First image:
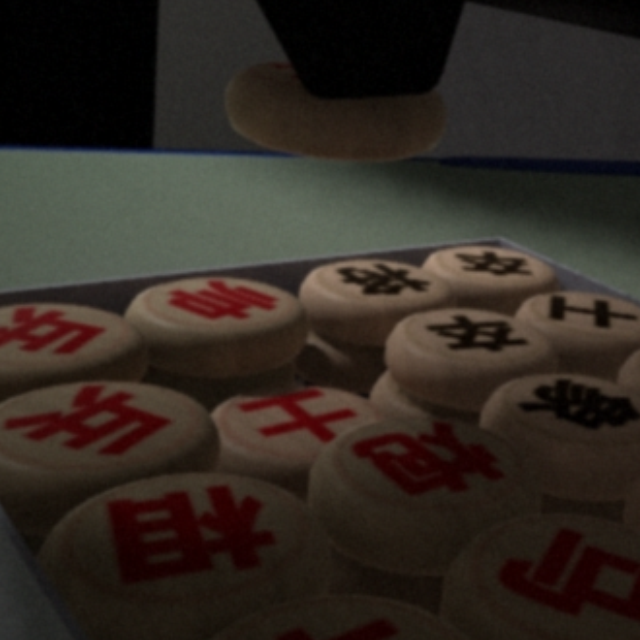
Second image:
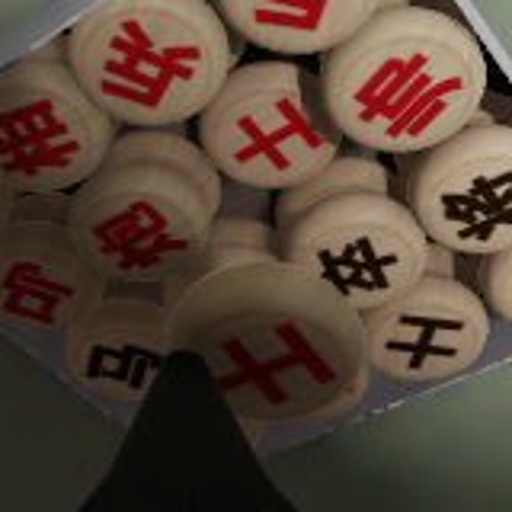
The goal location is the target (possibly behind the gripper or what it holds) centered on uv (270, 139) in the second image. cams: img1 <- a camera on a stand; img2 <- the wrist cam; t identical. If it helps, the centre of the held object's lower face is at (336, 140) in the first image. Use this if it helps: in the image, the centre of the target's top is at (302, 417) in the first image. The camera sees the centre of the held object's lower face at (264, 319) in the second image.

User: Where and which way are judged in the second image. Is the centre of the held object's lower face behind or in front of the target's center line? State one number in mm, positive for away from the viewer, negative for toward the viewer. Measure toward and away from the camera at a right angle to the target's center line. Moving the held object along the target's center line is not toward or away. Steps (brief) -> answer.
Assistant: The second image: leading end at (264, 319), target at (270, 139)
The first image: leading end at (336, 140), target at (302, 417)
Let g be the gap along the axis, d the offset away from the second image's camera, and s the offset to the right in the second image
s ≈ -2.5 mm
In the second image it looks 25.2 mm out along the axis: 0.61 g + 0.79 d + 0.01 s = 25.2
In the first image it looks 34.3 mm out along the axis: 0.9 g - 0.01 d + 0.44 s = 34.3
Solving: g = 39.4 mm, d = 1.5 mm
=> +1.5
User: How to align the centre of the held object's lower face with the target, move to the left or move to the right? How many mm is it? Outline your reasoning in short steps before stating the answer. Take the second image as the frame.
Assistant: Leading end at (264, 319), target at (270, 139)
Gap along the axis ≈ 39.6 mm
Pushed straight on, it lands at (257, 146)
Its miss has a component of 13.8 px to the left
Scale that way ≈ 5.51 px/mm
Offset = 13.8 / 5.51 = 2.5 mm
=> 2.5 mm right
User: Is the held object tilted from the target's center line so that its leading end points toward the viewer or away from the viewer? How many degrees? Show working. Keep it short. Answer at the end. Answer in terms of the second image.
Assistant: If it were straight, the held object would be seen about 50° from end-on
It's seen about 49° from end-on
Its rear end leans 50 - 49 = 1° toward the viewer, so its leading end points away from the viewer
=> 1° away
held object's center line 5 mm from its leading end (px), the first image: (339, 101)
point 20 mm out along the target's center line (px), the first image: (313, 280)
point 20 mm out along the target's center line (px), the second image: (275, 215)
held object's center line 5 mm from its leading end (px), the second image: (264, 349)
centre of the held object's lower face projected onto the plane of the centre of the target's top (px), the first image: (312, 426)
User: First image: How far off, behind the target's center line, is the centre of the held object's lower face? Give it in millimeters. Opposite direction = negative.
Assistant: -2.5
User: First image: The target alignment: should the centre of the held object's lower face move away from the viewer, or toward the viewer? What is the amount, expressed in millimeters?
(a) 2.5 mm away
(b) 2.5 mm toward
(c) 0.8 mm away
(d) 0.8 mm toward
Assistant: a
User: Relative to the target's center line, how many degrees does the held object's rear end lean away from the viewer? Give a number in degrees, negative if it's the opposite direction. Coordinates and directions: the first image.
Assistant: -1
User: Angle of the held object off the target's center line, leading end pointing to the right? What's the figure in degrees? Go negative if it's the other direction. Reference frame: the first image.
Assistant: +1
